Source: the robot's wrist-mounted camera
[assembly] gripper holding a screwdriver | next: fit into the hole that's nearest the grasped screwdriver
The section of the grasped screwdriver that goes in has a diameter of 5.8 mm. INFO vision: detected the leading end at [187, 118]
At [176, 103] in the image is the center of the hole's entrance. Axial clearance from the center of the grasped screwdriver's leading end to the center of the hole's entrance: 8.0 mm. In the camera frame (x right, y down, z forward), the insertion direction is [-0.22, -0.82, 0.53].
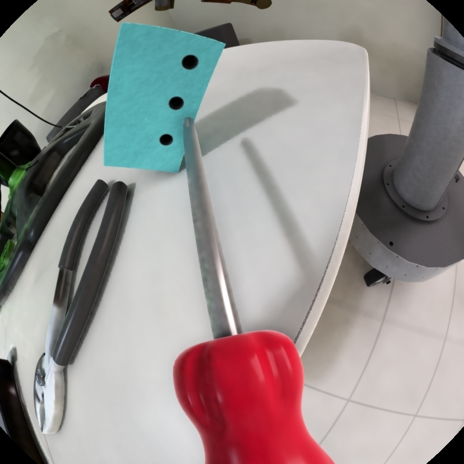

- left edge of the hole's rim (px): [169, 104]
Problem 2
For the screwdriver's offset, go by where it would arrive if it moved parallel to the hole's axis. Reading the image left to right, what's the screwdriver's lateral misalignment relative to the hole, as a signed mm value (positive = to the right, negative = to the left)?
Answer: +4.8 mm
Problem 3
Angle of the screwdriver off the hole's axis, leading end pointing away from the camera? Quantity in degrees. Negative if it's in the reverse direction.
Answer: +1
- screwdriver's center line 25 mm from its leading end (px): [191, 143]
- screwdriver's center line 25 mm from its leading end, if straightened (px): [191, 144]
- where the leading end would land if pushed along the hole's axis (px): [186, 111]
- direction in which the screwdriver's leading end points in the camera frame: [-0.22, -0.81, 0.55]
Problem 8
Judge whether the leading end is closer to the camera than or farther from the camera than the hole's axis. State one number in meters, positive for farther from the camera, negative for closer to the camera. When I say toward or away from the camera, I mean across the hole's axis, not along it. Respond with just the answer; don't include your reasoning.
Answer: +0.0055
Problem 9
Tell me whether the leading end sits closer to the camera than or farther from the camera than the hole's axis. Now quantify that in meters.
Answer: 0.0055 m farther
